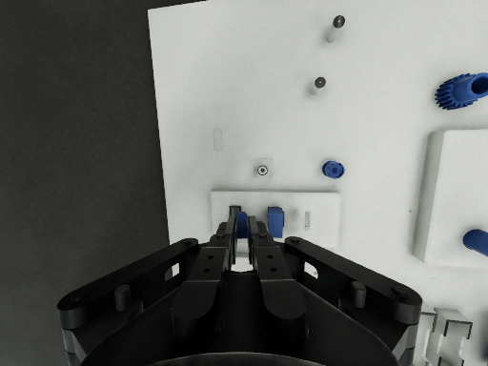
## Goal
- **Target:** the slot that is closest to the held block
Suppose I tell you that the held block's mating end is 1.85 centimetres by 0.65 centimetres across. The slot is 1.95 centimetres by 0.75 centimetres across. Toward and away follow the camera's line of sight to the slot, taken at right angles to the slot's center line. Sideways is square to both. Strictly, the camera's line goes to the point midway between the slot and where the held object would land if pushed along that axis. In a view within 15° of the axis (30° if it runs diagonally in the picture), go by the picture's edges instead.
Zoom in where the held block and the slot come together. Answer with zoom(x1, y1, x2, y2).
zoom(190, 160, 290, 260)
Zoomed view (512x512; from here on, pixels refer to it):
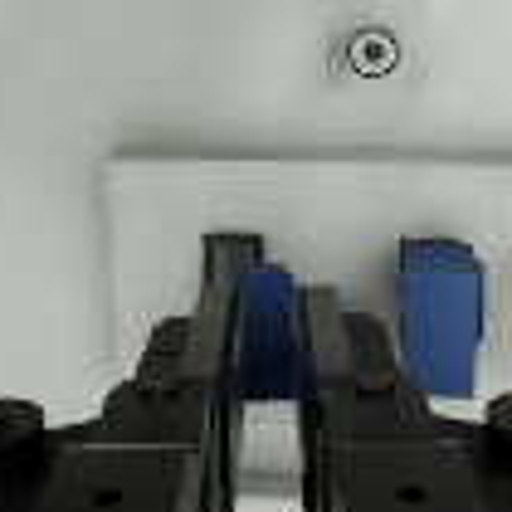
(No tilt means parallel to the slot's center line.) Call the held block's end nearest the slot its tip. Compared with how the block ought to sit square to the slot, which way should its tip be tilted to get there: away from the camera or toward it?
Toward it
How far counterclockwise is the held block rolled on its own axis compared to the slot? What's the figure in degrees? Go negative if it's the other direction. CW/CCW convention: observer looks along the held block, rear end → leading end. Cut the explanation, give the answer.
-0.5
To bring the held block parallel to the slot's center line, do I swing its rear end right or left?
Left
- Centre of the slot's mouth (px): (234, 294)
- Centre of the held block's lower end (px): (269, 312)
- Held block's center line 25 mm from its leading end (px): (265, 369)
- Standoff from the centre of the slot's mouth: 1.3 mm
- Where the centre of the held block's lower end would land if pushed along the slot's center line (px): (270, 309)
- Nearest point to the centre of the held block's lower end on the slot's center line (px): (233, 297)
